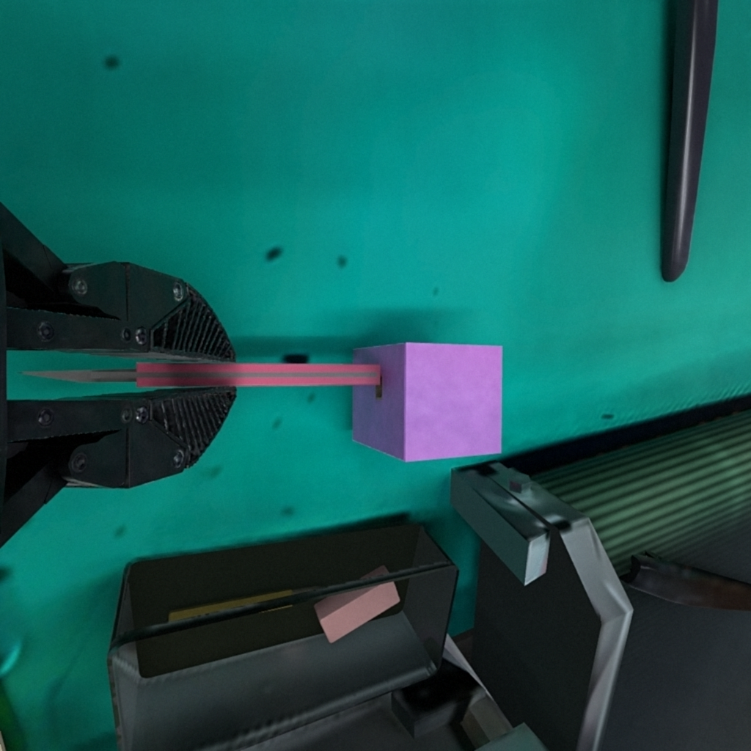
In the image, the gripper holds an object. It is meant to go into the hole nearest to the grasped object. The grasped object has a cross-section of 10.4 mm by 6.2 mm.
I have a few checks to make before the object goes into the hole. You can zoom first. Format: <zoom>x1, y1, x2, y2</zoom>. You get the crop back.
<zoom>300, 320, 400, 420</zoom>
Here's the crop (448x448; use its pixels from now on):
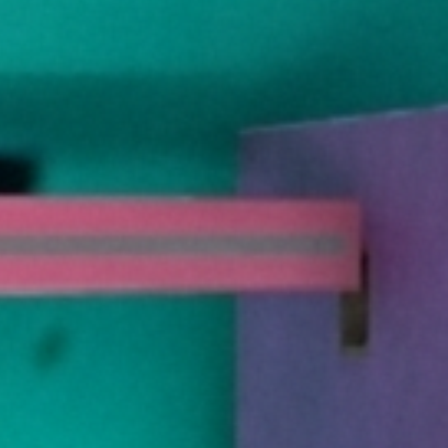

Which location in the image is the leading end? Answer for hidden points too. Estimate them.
(353, 244)

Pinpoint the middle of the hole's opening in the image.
(354, 298)

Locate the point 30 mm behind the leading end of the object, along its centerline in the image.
(98, 244)

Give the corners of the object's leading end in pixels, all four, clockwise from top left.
(344, 199), (363, 199), (362, 290), (343, 287)

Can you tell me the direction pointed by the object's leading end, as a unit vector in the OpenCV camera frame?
[0.93, 0.00, 0.36]

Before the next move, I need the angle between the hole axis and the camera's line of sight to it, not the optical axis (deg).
65 degrees

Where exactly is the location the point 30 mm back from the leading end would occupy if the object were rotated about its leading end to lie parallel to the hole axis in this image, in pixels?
(102, 243)

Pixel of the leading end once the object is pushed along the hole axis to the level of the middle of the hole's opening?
(363, 244)

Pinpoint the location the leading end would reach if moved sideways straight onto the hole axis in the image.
(344, 298)

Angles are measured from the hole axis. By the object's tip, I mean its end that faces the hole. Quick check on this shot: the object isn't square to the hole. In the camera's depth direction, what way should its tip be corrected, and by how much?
Away from the camera, 3°

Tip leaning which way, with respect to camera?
Toward the camera.

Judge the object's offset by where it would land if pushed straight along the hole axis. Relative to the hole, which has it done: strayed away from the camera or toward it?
toward

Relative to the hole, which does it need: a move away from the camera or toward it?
away
